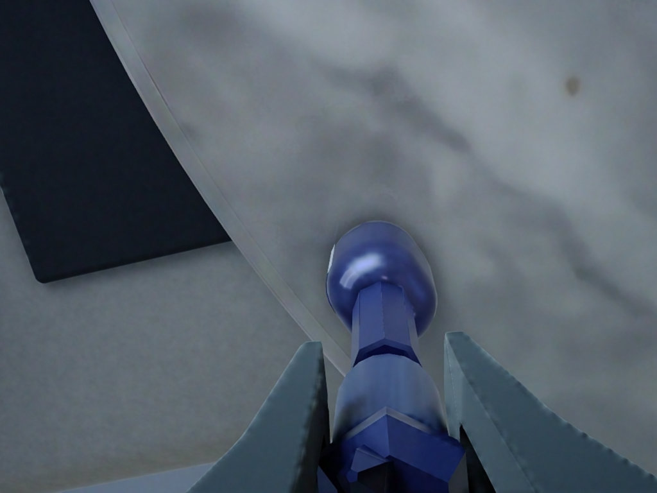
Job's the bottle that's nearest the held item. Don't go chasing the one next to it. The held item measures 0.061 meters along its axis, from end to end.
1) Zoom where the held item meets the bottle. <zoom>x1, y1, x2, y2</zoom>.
<zoom>260, 233, 520, 493</zoom>
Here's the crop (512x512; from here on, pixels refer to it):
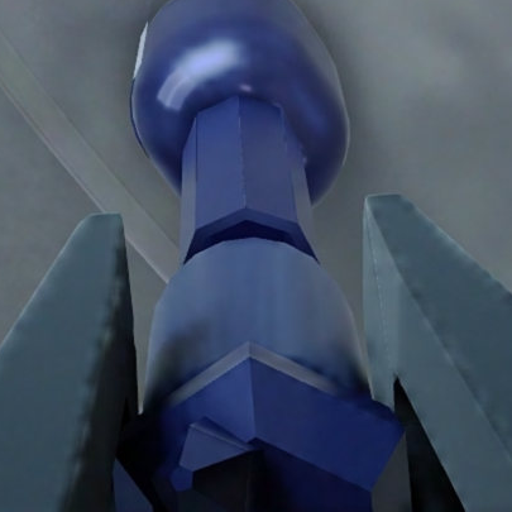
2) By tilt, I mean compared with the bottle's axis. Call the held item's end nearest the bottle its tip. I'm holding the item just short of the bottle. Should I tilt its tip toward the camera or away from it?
Toward the camera.
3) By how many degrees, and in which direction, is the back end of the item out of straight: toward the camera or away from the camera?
14°, toward the camera
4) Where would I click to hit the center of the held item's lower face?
[252, 336]
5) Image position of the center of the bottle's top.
[249, 272]
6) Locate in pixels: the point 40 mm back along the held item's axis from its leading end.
[261, 476]
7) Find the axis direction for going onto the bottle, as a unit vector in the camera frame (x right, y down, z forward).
[0.06, -0.29, 0.96]
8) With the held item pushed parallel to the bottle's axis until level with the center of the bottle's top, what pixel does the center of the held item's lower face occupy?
[249, 268]
